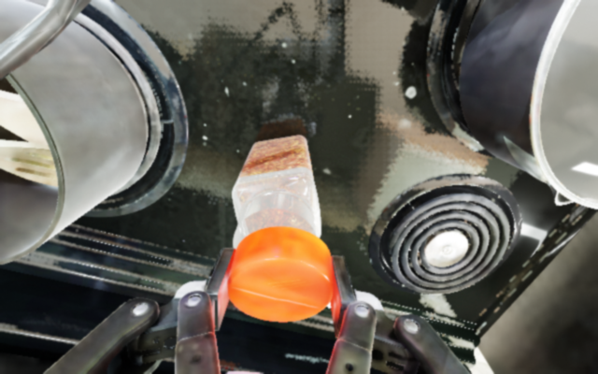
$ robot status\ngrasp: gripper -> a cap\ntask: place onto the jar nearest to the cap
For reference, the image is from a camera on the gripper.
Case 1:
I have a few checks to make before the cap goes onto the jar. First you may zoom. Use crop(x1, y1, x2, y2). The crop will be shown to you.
crop(180, 170, 360, 350)
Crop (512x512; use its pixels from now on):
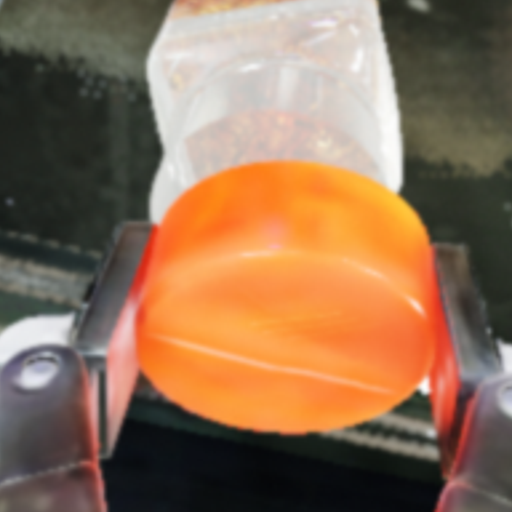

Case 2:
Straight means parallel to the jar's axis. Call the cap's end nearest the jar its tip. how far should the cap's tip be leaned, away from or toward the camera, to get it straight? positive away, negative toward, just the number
+10.6°

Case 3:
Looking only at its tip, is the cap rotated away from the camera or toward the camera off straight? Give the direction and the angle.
Toward the camera, 10.6°

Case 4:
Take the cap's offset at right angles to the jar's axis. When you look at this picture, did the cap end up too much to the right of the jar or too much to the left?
right

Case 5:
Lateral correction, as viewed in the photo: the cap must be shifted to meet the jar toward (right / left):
Left

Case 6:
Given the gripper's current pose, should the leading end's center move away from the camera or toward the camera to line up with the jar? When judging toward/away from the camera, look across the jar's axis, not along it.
Toward

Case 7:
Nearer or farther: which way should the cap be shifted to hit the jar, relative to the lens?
Nearer
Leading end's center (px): (292, 258)
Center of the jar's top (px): (271, 215)
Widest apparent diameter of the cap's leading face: 275 px
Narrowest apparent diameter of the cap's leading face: 180 px
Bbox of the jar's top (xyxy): [151, 110, 391, 306]
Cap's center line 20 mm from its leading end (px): (286, 346)
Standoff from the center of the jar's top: 7.8 mm
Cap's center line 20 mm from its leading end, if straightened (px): (289, 332)
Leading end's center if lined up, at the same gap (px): (268, 239)
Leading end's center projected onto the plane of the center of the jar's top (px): (294, 233)
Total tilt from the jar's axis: 10.6 degrees
